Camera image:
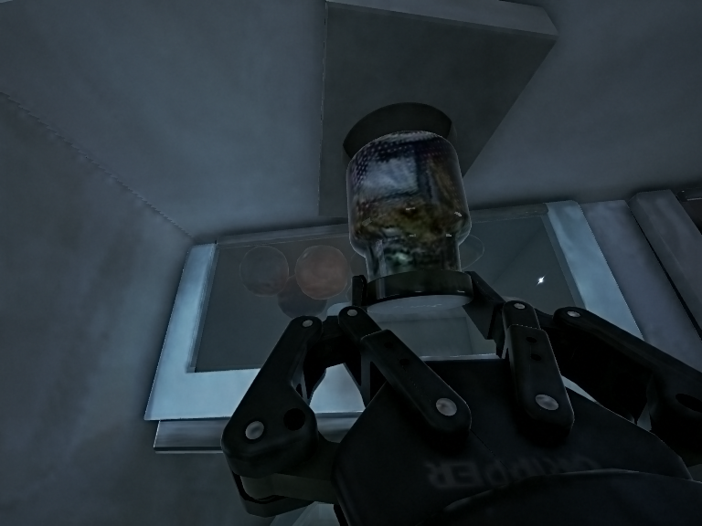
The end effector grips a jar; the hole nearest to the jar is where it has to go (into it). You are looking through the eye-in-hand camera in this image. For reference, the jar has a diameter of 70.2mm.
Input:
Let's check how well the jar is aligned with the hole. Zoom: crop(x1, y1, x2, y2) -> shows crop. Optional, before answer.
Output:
crop(190, 0, 560, 370)
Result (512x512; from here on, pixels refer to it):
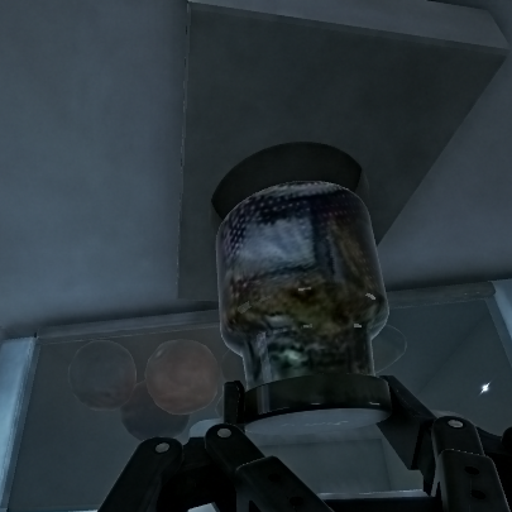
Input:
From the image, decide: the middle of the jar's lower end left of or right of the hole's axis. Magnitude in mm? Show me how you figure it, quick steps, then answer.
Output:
Leading end at [289, 232], hole at [287, 215]
Gap along the axis ≈ 5.8 mm
Pushed straight in, it lands at [288, 223]
Its miss has a component of 0.3 px right
Scale that way ≈ 2.18 px/mm
Offset = 0.3 / 2.18 = 0.1 mm
=> Right, 0.1 mm
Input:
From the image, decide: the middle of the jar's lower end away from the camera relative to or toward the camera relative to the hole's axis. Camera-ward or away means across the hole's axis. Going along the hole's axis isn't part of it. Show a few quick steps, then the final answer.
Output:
Leading end at [289, 232], hole at [287, 215]
Gap along the axis ≈ 5.8 mm
Pushed straight in, it lands at [288, 223]
Its miss has a component of 8.3 px away from the camera
Scale that way ≈ 1.58 px/mm
Offset = 8.3 / 1.58 = 5.3 mm
=> Away
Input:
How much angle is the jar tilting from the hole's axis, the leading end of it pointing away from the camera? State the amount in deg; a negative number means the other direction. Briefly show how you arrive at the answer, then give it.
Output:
Leading end at [289, 232]
50 mm back along its center line: [302, 330]
If it were straight, that would be at [301, 324]
The difference has a component of 7.2 px away from the camera
At about 1.18 px/mm, that's 7.2 / 1.18 = 6.1 mm
Its rear end leans asin(6.1 / 50) = 7° that way, so its leading end points toward the camera
=> -7
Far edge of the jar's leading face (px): [294, 270]
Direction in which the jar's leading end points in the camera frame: [-0.05, -0.95, 0.32]
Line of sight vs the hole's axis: 45°
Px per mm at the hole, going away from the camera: 1.6
